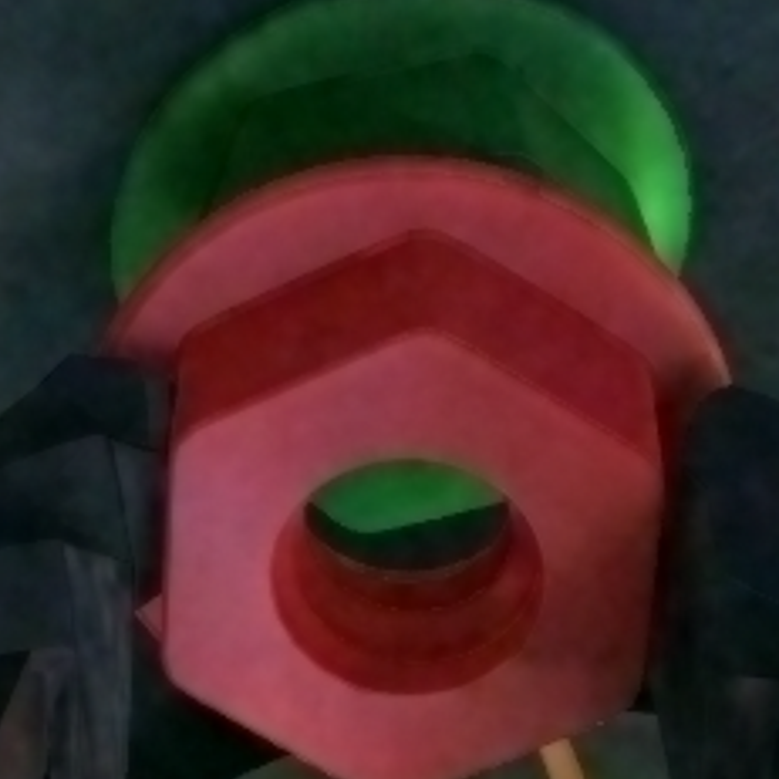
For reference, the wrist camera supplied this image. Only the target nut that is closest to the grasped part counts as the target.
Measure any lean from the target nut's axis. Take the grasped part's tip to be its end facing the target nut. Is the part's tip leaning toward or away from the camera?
It's leaning away from the camera.

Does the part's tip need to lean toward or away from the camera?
It needs to lean toward the camera.

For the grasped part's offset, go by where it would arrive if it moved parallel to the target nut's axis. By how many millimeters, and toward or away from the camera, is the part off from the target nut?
1.5 mm toward the camera.

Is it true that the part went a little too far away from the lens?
No

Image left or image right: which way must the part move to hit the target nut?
Image right

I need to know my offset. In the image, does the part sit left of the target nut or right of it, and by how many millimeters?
Left of it, 2.8 mm

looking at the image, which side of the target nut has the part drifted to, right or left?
left

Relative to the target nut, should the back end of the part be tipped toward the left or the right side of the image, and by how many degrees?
Toward the right side, 6 degrees

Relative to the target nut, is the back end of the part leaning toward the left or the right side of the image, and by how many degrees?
Toward the left side, 6 degrees

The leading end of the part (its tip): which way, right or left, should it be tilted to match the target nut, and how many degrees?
Left, 6°
